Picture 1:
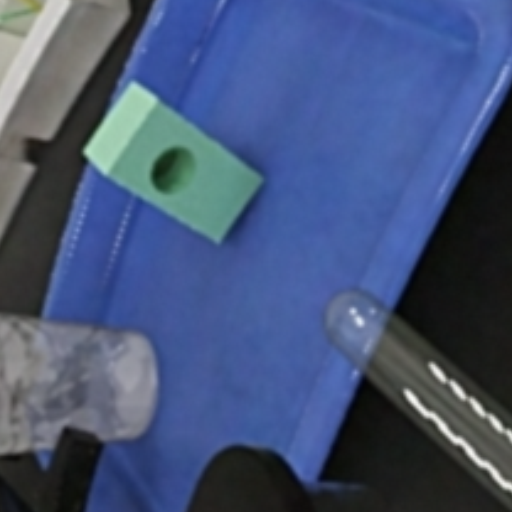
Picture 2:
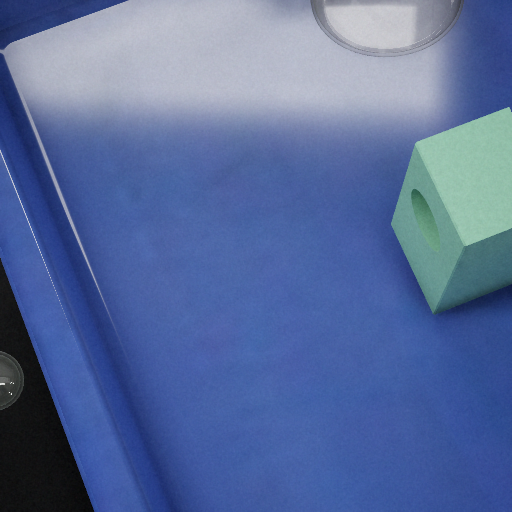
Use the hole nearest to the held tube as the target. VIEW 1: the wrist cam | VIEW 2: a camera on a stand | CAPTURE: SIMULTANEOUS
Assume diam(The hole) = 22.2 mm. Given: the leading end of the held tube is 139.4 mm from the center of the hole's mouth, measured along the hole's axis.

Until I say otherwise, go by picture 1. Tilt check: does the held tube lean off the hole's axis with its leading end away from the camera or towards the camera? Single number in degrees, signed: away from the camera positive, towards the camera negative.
-10

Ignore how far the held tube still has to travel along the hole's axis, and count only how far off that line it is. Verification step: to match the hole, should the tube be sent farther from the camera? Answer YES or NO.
YES

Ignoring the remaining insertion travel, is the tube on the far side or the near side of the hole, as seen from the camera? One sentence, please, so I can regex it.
It is on the near side.

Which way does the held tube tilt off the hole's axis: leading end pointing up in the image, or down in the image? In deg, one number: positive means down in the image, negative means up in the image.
-3

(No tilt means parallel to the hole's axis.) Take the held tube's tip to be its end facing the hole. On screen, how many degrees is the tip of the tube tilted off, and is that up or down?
3°, up

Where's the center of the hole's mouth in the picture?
[173, 170]

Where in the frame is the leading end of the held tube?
[334, 302]

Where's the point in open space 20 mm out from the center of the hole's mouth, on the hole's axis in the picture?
[191, 185]

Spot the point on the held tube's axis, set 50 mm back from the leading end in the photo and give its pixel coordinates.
[452, 409]

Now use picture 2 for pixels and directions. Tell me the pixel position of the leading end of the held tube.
[21, 370]

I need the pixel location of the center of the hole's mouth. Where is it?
[425, 220]

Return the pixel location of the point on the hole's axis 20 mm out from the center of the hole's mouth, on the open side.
[370, 241]

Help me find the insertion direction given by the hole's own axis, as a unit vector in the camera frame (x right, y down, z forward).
[0.92, -0.36, 0.14]

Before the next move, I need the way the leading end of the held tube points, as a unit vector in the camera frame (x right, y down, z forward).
[0.94, -0.35, -0.04]

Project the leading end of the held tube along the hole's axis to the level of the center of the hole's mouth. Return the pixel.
[432, 211]

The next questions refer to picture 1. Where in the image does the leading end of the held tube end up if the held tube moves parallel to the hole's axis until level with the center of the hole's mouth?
[156, 154]

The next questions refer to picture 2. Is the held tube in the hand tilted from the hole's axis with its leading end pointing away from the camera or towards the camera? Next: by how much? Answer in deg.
Towards, 11°
